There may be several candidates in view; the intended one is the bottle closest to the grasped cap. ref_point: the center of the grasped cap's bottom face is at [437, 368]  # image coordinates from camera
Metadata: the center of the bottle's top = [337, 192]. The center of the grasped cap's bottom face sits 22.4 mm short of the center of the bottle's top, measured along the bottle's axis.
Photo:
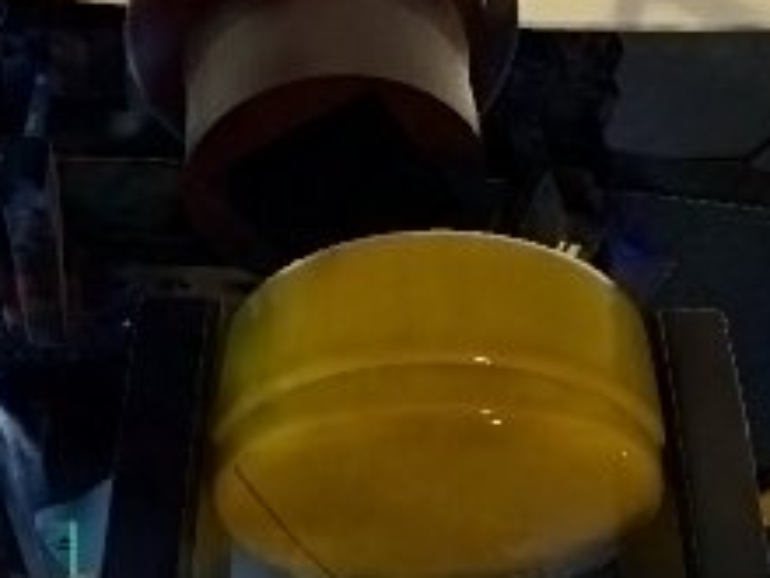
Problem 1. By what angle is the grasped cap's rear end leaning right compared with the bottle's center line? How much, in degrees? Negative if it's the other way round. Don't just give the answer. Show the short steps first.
Leading end at [437, 368]
10 mm back along its center line: [437, 462]
If it were straight, that would be at [450, 461]
The difference has a component of 12.4 px left
At about 11.16 px/mm, that's 12.4 / 11.16 = 1.1 mm
Its rear end leans asin(1.1 / 10) = 6° that way, so its leading end points right
Final answer: -6

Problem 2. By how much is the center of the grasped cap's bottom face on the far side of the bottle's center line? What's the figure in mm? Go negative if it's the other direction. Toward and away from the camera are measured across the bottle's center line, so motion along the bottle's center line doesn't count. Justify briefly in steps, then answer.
Leading end at [437, 368], bottle at [337, 192]
Gap along the axis ≈ 22.4 mm
Pushed straight on, it lands at [411, 196]
Its miss has a component of 13.1 px to the far side
Scale that way ≈ 6.39 px/mm
Offset = 13.1 / 6.39 = 2.1 mm
Final answer: 2.1

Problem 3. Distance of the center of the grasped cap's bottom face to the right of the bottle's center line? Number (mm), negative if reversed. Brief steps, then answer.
Leading end at [437, 368], bottle at [337, 192]
Gap along the axis ≈ 22.4 mm
Pushed straight on, it lands at [411, 196]
Its miss has a component of 73.9 px right
Scale that way ≈ 9.32 px/mm
Offset = 73.9 / 9.32 = 7.9 mm
Final answer: 7.9
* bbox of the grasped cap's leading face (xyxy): [226, 230, 647, 464]
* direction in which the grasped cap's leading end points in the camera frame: [0.04, -0.86, 0.51]
